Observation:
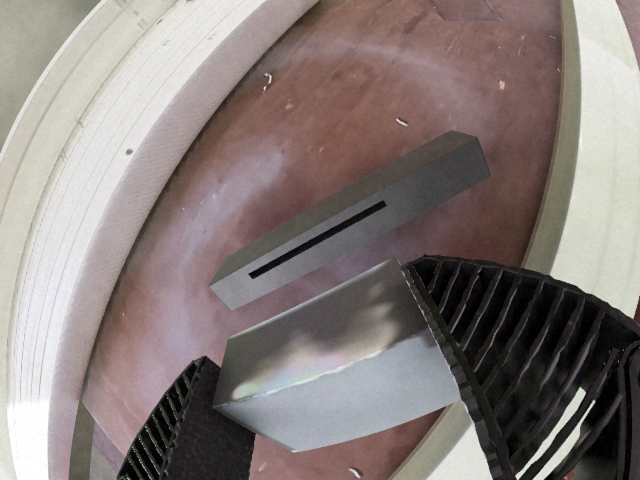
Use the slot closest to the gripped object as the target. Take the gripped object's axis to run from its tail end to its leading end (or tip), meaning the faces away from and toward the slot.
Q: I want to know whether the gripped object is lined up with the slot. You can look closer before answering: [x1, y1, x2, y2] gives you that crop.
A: [170, 120, 480, 430]
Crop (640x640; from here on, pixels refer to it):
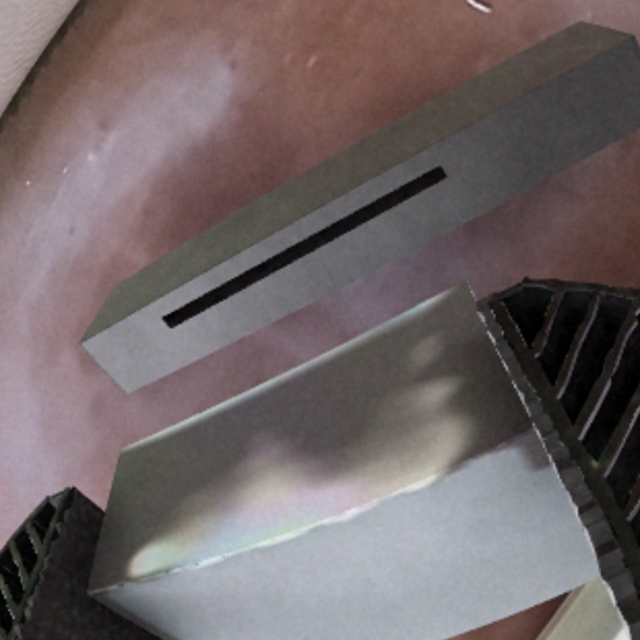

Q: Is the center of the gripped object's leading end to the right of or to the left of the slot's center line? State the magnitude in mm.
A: 0.1 mm left

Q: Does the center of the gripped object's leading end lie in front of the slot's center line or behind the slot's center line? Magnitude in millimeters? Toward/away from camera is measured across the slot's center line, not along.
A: 5.2 mm behind

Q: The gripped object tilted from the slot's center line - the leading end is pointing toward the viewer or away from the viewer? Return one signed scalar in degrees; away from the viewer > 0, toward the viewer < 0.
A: 0

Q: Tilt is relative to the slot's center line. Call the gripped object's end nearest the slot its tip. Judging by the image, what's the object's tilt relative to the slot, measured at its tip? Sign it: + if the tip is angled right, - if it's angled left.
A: -3°

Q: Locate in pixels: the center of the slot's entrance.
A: [293, 254]

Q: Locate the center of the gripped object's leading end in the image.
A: [276, 382]

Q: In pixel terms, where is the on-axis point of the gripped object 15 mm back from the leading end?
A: [273, 465]

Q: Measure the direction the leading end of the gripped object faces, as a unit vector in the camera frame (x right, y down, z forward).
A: [-0.02, -0.46, 0.89]

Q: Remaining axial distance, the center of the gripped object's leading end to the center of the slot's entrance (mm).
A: 27.6 mm

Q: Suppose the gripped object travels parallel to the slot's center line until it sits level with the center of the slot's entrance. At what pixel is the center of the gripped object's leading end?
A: [289, 280]

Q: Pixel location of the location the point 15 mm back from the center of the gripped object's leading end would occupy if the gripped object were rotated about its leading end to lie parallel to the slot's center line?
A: [266, 464]

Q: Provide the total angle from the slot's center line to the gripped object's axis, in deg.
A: 3
